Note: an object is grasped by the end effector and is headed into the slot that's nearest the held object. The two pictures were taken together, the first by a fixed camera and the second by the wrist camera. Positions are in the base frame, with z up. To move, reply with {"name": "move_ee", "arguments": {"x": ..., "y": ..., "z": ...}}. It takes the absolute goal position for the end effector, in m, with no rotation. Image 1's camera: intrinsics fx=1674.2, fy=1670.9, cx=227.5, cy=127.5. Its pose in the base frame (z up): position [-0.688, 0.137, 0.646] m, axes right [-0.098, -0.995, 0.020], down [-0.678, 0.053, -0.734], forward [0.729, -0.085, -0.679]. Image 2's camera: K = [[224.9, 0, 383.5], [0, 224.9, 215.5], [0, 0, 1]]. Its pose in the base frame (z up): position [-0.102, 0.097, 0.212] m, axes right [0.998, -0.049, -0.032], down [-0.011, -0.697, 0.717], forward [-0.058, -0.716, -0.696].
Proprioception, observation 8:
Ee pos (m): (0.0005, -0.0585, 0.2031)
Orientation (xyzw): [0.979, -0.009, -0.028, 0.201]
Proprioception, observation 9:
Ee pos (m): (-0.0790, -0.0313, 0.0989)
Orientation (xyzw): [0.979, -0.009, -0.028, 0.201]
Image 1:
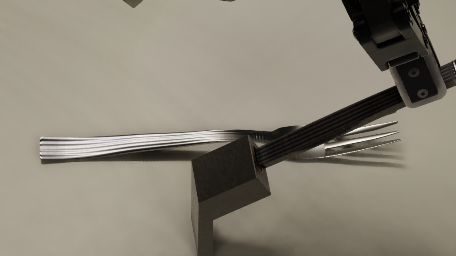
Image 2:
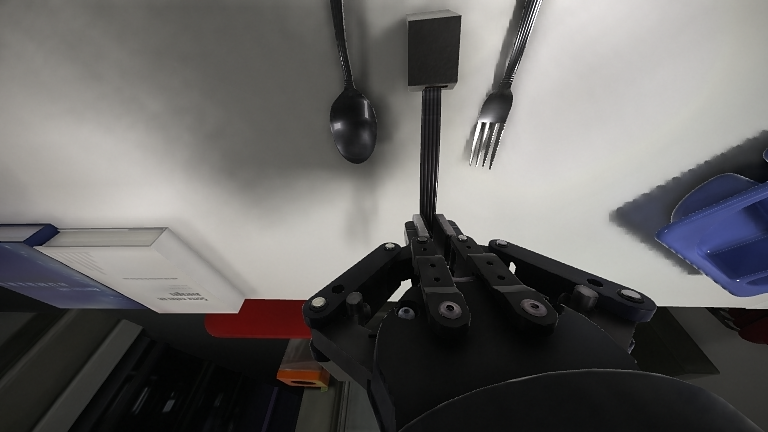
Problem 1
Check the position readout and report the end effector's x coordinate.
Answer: -0.0790 m
